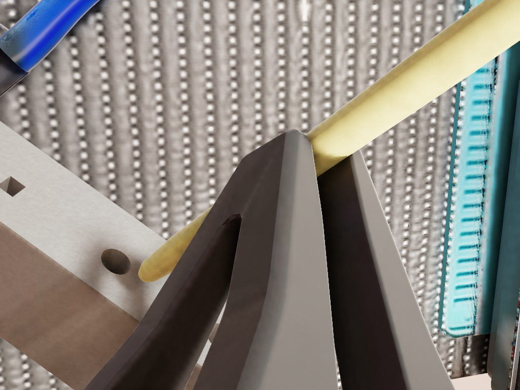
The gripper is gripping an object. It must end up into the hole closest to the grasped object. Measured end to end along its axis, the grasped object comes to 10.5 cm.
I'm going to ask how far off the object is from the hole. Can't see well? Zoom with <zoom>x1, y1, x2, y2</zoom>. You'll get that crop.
<zoom>40, 170, 250, 380</zoom>
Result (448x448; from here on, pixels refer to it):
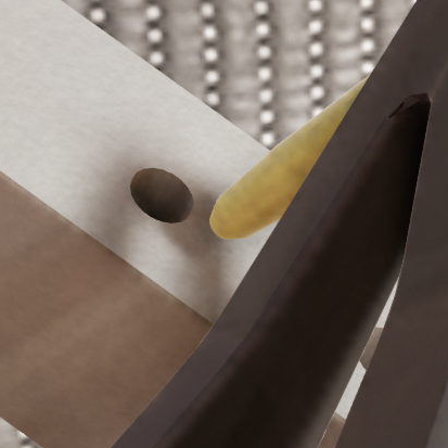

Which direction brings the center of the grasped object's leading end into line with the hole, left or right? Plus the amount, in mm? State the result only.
Left, 7.1 mm

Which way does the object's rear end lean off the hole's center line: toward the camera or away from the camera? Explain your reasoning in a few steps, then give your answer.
Leading end at (222, 225)
10 mm back along its center line: (268, 192)
If it were straight, that would be at (253, 171)
The difference has a component of 9.1 px toward the camera
At about 8.02 px/mm, that's 9.1 / 8.02 = 1.1 mm
Its rear end leans asin(1.1 / 10) = 6° that way, so its leading end points away from the camera
So: Toward

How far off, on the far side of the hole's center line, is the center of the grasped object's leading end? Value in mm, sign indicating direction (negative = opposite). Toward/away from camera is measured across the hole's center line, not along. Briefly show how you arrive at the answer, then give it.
Leading end at (222, 225), hole at (162, 195)
Gap along the axis ≈ 6.3 mm
Pushed straight in, it lands at (204, 256)
Its miss has a component of 35.7 px toward the camera
Scale that way ≈ 7.72 px/mm
Offset = 35.7 / 7.72 = 4.6 mm
So: -4.6

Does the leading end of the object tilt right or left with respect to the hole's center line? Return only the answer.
Left

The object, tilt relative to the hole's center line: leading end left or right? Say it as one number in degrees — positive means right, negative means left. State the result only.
-13

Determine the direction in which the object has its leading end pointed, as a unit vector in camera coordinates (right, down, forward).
[-0.59, 0.42, 0.69]
